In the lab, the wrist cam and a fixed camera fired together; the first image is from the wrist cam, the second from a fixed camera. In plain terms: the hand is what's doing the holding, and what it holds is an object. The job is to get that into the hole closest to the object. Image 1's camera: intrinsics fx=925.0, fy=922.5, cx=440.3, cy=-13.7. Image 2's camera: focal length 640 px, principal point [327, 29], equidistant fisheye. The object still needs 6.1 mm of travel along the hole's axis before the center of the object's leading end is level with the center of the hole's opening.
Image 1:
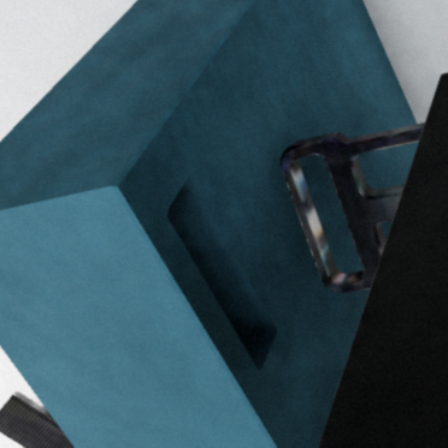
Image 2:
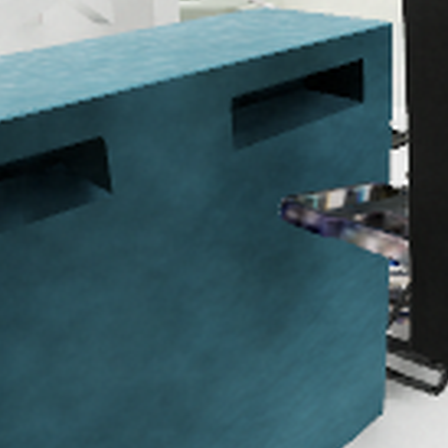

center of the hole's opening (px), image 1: [225, 276]
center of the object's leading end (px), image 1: [303, 221]
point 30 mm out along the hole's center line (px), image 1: [447, 236]
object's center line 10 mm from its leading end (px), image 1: [369, 207]
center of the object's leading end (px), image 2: [328, 196]
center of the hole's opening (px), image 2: [305, 100]
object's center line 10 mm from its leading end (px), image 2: [390, 216]
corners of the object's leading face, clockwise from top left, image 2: [274, 196], [375, 179], [373, 195], [271, 214]
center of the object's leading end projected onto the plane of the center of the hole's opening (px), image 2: [294, 184]
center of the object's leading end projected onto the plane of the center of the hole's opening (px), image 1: [264, 228]

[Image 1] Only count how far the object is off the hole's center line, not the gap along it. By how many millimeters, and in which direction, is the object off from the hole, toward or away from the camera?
10.9 mm away from the camera

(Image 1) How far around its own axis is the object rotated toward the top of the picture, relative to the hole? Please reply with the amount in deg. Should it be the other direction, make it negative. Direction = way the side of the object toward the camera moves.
14

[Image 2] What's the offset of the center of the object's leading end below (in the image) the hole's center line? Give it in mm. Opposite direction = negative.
11.6

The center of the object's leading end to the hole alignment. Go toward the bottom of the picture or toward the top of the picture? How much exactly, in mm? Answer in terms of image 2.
up, 11.6 mm
